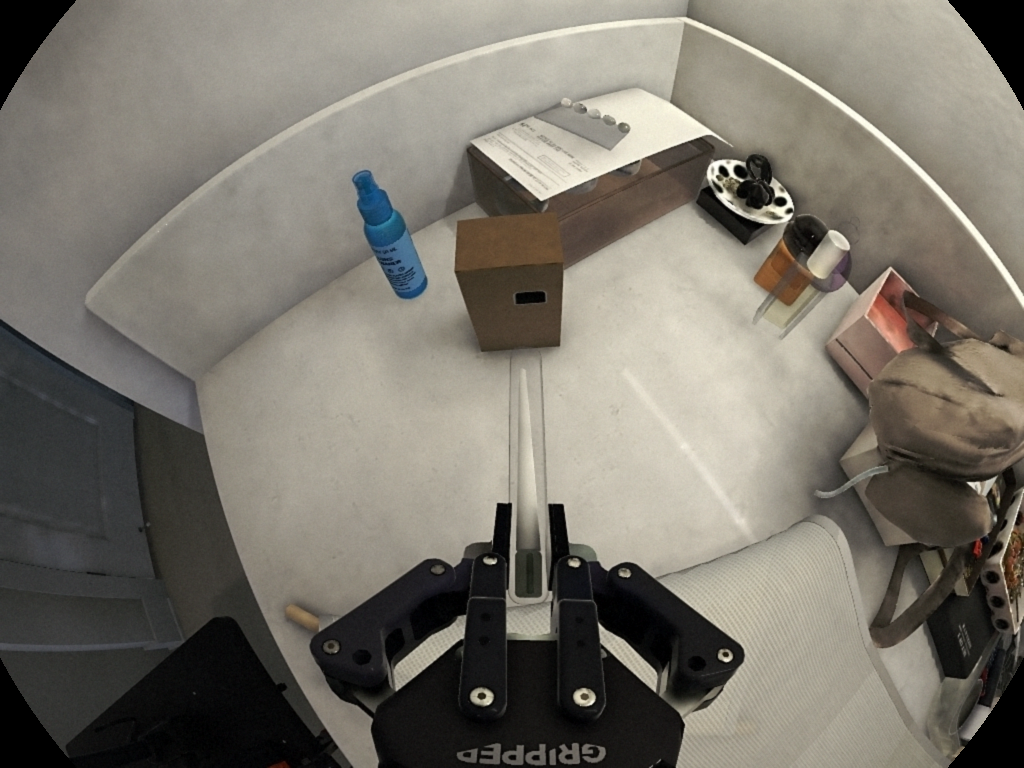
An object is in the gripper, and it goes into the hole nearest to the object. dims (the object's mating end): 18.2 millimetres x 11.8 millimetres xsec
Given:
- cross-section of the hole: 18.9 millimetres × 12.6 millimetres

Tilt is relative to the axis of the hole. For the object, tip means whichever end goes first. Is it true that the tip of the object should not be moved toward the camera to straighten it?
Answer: No
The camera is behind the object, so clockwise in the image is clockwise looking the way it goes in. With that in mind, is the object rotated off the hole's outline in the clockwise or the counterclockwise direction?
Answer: It's rotated off in the clockwise direction.
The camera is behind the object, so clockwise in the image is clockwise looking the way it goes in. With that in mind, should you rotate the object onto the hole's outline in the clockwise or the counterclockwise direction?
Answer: Rotate it in the counterclockwise direction.
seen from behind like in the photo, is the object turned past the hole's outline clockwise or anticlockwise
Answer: clockwise
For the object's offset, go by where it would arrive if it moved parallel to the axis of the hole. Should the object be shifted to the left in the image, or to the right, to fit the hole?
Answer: It should be shifted to the right.
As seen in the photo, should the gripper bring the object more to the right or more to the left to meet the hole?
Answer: It should bring it more to the right.
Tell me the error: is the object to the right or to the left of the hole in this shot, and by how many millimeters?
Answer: To the left, 5.2 millimeters
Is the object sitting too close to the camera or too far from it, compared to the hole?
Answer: Too far
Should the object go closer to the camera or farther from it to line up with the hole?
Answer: Closer
